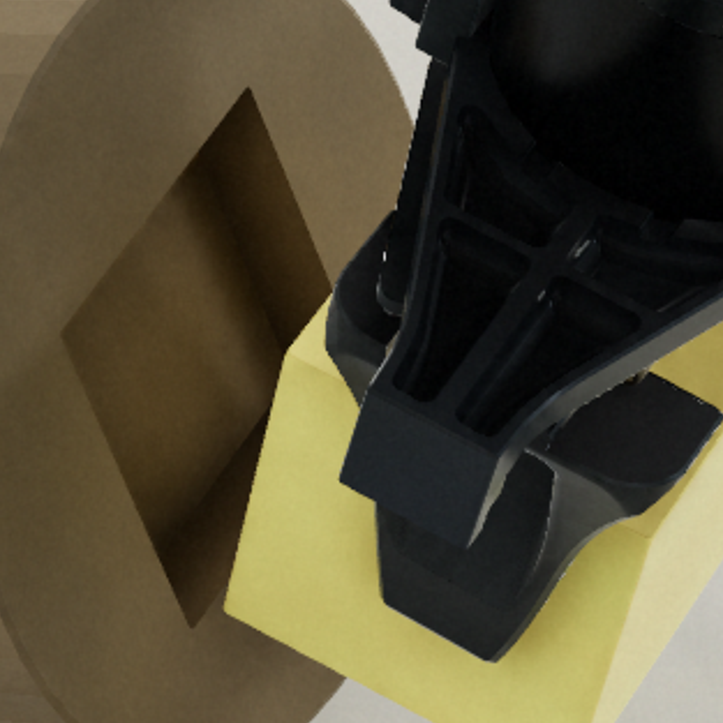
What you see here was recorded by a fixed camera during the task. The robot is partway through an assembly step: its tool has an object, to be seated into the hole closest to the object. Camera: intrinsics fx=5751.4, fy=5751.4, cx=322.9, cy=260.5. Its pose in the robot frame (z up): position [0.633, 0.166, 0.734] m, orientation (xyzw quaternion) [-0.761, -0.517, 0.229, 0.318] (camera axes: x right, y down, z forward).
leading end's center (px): (342,364)
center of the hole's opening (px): (220,357)
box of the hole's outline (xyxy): [58, 84, 369, 632]
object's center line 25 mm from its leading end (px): (486,437)
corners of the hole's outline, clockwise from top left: (248,84), (369,380), (191,632), (58,332)
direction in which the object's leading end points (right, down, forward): [-0.87, -0.44, 0.21]
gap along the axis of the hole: 22.6 mm
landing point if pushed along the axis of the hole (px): (221,357)
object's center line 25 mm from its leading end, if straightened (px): (481,373)
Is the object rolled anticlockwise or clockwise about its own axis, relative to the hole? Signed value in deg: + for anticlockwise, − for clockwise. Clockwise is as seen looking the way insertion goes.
-3
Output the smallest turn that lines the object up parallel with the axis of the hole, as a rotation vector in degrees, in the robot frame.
[20, -23, 1]
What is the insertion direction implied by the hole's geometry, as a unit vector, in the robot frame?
[-0.70, -0.63, -0.34]
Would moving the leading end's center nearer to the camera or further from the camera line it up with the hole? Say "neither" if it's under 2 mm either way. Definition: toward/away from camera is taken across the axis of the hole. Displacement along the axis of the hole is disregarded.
neither
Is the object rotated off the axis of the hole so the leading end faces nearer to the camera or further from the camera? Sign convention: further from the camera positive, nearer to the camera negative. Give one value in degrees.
-21
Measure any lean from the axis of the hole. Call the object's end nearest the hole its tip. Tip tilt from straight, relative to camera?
21° toward the camera.
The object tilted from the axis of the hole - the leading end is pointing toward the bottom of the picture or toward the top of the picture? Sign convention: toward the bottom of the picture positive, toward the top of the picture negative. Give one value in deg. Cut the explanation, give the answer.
-23
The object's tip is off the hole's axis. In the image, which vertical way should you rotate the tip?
Down
